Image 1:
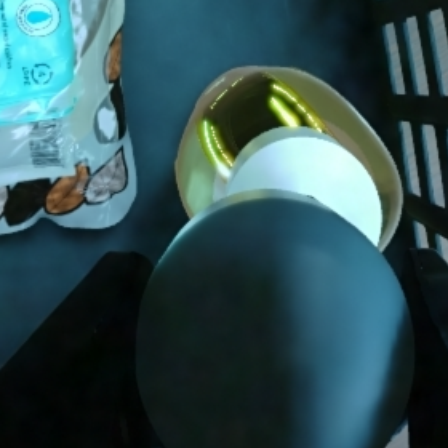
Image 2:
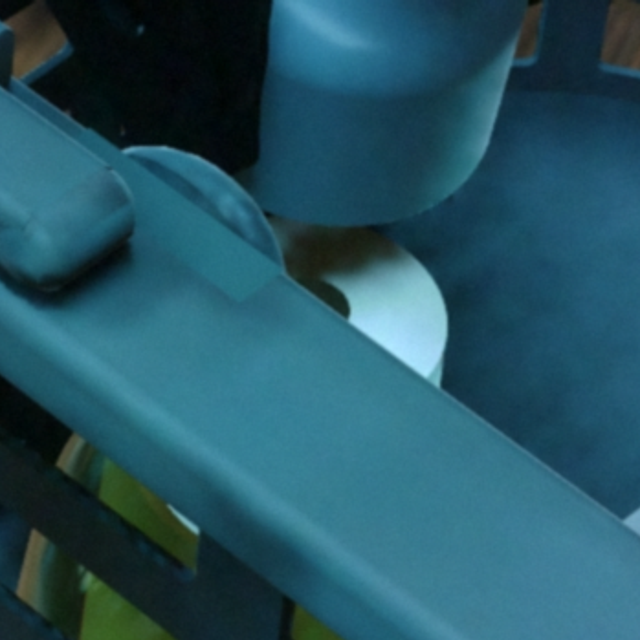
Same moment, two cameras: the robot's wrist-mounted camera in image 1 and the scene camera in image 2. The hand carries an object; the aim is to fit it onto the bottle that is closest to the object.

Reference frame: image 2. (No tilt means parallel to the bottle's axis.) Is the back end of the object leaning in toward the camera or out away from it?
toward
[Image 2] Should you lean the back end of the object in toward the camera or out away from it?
away
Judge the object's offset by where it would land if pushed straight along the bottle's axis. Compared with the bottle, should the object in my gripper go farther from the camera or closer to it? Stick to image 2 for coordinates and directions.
It should go closer to the camera.
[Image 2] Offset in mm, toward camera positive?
-11.2 mm
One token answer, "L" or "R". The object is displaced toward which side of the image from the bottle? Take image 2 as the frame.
L
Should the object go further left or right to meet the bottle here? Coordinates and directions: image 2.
right
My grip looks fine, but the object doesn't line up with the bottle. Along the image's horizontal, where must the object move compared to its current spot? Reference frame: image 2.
To the right of it.
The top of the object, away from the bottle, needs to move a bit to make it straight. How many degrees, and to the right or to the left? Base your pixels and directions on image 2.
5° to the left
